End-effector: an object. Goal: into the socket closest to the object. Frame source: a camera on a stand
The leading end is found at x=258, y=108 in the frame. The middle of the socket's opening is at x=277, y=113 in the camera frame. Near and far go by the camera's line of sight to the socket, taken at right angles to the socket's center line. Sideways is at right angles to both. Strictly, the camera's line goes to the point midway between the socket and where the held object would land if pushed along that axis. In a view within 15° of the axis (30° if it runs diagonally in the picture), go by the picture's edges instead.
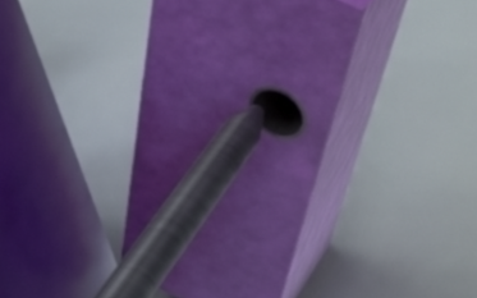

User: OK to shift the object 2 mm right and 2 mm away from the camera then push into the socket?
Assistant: No. Swing the object's back end 3° left, pivoting on its leading end. Then make that move, and guide it straight in.
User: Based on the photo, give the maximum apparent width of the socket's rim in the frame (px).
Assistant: 55 px
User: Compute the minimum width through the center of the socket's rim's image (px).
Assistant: 39 px
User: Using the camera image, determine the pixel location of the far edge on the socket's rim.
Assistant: x=265, y=128
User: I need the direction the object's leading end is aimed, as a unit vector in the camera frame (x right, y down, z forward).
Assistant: [0.27, -0.66, 0.70]
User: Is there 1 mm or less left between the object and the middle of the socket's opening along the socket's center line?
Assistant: no
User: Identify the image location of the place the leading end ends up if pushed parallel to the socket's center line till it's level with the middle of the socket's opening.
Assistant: x=270, y=94
